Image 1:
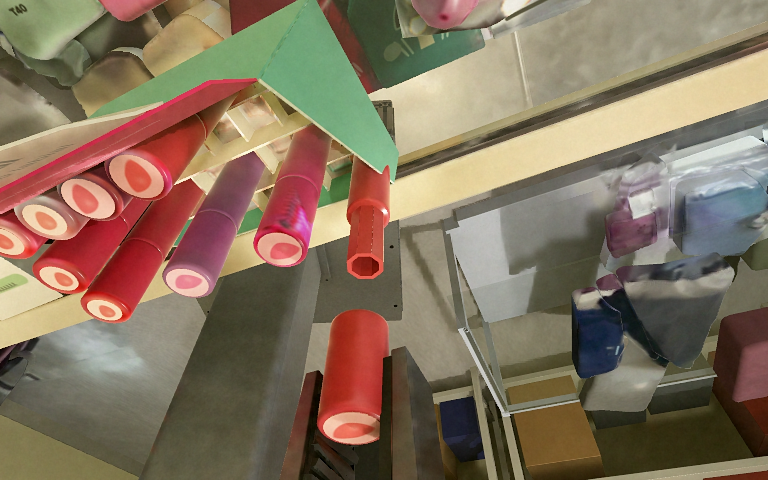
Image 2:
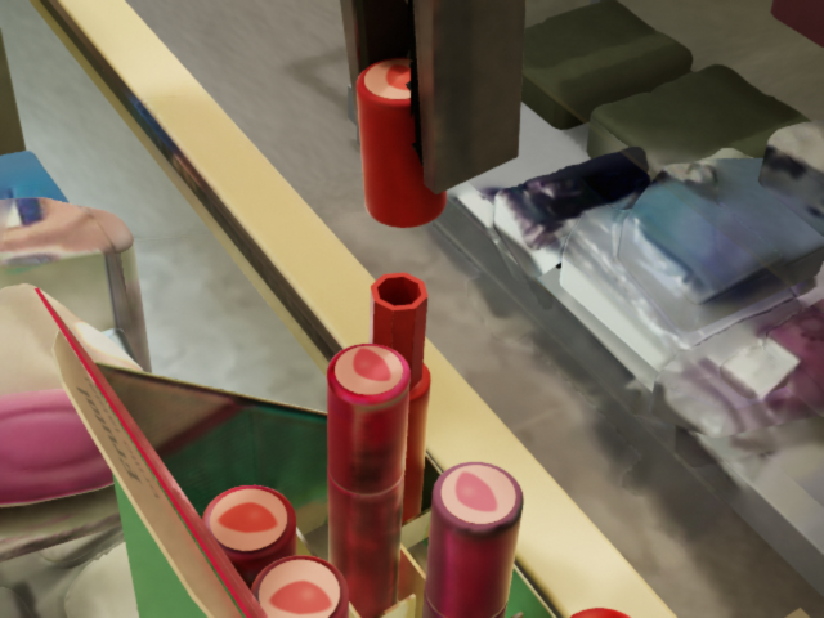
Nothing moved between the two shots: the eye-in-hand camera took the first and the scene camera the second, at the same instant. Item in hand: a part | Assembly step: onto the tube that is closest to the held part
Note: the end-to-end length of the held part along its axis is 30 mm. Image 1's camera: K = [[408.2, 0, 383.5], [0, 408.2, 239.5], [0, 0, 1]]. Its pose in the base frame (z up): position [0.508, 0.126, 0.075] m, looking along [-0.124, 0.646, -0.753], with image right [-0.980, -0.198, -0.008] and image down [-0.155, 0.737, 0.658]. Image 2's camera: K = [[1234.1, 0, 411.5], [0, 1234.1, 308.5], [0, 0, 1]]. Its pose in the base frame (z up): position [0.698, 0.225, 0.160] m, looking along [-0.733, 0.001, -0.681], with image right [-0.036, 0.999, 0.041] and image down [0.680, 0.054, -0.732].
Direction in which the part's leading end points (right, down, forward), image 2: [0.03, 0.73, 0.69]
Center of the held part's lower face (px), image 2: (405, 203)

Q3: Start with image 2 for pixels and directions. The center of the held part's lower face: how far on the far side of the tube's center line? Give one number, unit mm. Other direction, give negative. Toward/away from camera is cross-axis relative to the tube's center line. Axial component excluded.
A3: -0.4
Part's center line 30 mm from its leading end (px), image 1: (352, 428)
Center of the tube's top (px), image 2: (399, 291)
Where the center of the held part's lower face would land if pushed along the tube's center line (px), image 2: (401, 292)
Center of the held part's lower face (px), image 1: (359, 328)

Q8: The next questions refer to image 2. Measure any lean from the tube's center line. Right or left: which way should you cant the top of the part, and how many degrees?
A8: Right, 4 degrees
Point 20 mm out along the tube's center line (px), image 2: (402, 220)
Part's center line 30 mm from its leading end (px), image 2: (400, 79)
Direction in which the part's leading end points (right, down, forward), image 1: [0.01, -0.60, 0.80]
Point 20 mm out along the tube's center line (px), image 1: (362, 313)
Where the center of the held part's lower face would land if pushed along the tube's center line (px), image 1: (363, 267)
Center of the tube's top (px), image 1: (365, 266)

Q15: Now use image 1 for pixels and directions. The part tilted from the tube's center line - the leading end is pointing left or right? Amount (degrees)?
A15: 0°
